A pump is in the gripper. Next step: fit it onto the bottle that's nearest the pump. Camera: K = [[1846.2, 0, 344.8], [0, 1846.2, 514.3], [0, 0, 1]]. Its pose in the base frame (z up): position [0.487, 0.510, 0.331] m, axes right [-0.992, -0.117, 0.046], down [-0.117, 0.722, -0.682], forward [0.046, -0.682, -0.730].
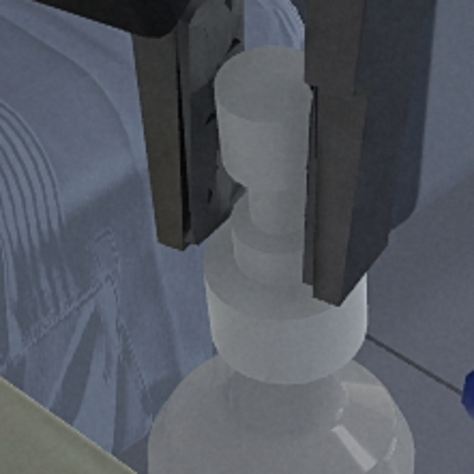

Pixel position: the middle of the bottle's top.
(283, 394)
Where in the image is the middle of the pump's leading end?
(289, 325)
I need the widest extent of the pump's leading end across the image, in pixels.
157
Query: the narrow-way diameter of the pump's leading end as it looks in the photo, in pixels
115
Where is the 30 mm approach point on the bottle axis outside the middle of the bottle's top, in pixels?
(287, 251)
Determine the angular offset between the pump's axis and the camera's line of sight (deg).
43
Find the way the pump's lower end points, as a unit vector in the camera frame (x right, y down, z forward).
[0.00, 0.60, 0.80]
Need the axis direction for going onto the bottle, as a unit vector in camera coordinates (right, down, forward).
[-0.05, 0.68, 0.73]
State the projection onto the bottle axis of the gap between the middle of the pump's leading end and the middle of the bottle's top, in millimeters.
14.7
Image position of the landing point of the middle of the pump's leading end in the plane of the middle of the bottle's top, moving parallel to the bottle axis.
(286, 393)
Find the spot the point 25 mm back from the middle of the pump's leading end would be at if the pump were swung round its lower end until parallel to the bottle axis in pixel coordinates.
(293, 199)
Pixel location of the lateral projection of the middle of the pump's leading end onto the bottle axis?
(285, 327)
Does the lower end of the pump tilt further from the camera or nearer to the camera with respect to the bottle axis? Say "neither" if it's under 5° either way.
further
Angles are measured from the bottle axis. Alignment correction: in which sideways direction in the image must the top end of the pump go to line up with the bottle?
Right
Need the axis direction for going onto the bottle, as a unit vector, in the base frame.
[0.00, 0.00, -1.00]
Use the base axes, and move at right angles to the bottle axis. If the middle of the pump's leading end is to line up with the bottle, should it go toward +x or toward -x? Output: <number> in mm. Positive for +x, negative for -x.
0.6
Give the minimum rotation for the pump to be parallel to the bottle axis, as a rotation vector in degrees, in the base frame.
[7, -2, 0]
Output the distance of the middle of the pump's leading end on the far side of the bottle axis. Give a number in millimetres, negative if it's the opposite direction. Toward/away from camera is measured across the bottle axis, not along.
0.3
